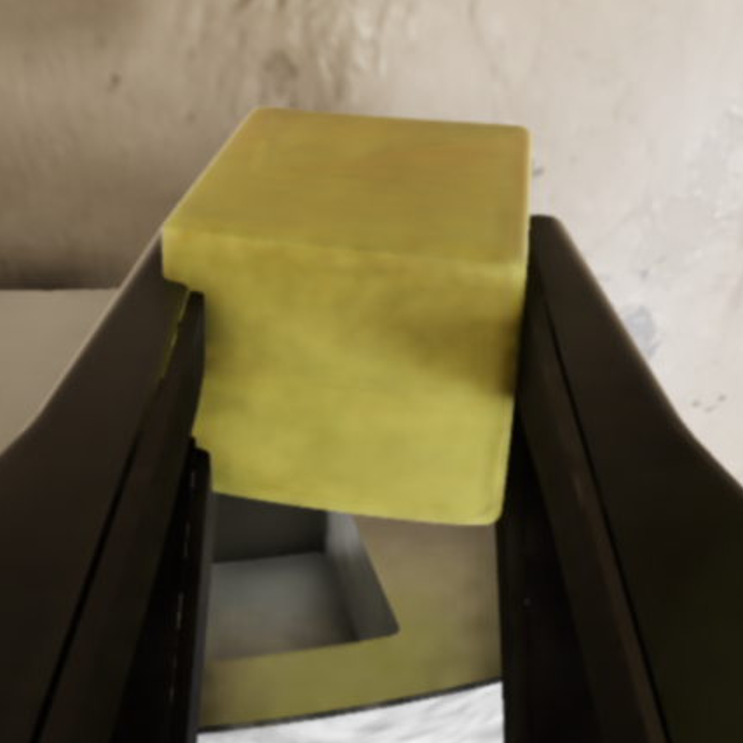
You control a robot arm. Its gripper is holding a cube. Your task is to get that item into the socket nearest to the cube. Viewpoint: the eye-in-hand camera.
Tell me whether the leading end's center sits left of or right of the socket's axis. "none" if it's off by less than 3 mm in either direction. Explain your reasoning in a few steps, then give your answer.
Leading end at [361, 422], socket at [222, 556]
Gap along the axis ≈ 20.5 mm
Pushed straight in, it lands at [355, 553]
Its miss has a component of 132.4 px right
Scale that way ≈ 9.06 px/mm
Offset = 132.4 / 9.06 = 14.6 mm
Final answer: right
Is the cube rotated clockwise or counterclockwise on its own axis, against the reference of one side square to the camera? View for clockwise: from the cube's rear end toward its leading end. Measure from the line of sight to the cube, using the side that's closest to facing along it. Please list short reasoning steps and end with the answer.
Across its leading end, its midline runs from [220, 402] to [508, 435]
Square to the camera, that would run from [215, 414] to [507, 421]
So it's rolled about 9° clockwise
Final answer: clockwise
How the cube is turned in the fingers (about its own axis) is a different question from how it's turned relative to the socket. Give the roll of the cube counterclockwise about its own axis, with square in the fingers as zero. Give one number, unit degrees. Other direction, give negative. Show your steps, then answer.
Across its leading end, its midline runs from [220, 402] to [508, 435]
Square in the fingers, that would run from [215, 416] to [507, 420]
So it's rolled about 10° clockwise
Final answer: -10
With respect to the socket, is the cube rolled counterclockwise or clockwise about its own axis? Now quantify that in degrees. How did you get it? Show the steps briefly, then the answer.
Across its leading end, its midline runs from [220, 402] to [508, 435]
Matched to the socket, that would run from [215, 439] to [498, 398]
So it's rolled about 25° clockwise
Final answer: 25 degrees clockwise
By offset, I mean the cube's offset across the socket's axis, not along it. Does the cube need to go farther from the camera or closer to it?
Closer to the camera, by 0.8 mm.
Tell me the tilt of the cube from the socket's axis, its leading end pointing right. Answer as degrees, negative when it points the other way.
1
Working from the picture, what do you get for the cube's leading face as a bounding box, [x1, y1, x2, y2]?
[175, 329, 515, 532]
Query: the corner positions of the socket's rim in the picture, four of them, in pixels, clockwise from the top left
[73, 477], [328, 457], [402, 633], [89, 669]
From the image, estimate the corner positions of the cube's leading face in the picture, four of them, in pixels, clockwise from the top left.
[256, 329], [515, 356], [499, 532], [175, 489]
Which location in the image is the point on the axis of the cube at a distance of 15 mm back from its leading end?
[364, 305]
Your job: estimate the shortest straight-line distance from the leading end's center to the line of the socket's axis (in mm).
14.6
